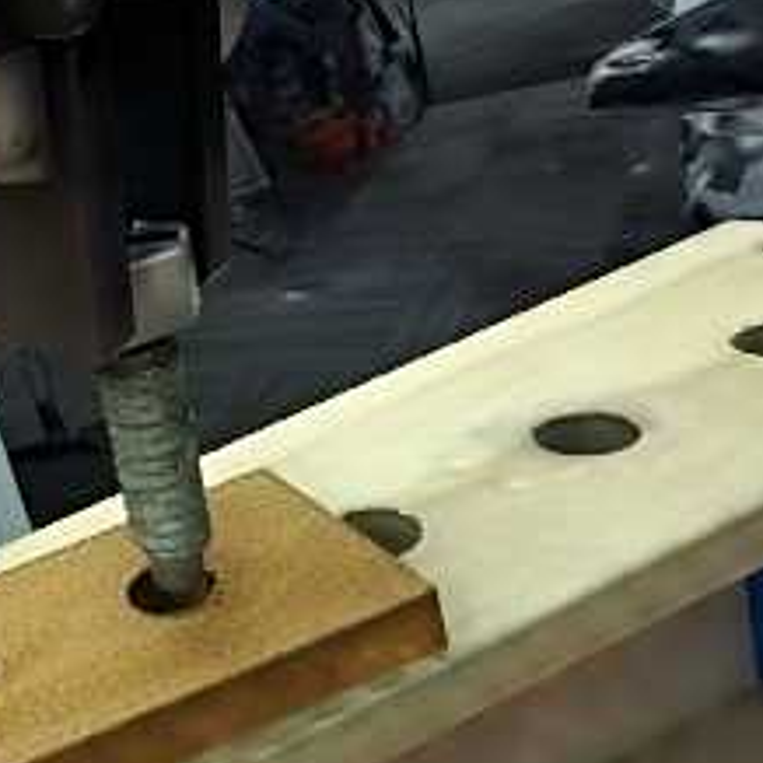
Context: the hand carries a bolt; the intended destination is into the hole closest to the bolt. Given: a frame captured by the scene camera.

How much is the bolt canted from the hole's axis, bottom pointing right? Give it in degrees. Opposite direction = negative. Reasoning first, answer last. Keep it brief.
Bottom at (180, 577)
30 mm back along its center line: (143, 393)
If it were straight, that would be at (122, 389)
The difference has a component of 18.4 px right
At about 7.74 px/mm, that's 18.4 / 7.74 = 2.4 mm
Its top leans asin(2.4 / 30) = 5° that way, so its bottom points left
Answer: -5
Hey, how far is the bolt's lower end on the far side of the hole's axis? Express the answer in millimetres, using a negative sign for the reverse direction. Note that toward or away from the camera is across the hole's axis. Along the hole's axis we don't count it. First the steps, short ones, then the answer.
Bottom at (180, 577), hole at (169, 586)
Gap along the axis ≈ 1.5 mm
Pushed straight in, it lands at (182, 586)
Its miss has a component of 3.5 px to the near side
Scale that way ≈ 4.19 px/mm
Offset = 3.5 / 4.19 = 0.8 mm
Answer: -0.8
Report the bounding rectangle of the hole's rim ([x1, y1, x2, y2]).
[127, 561, 213, 613]
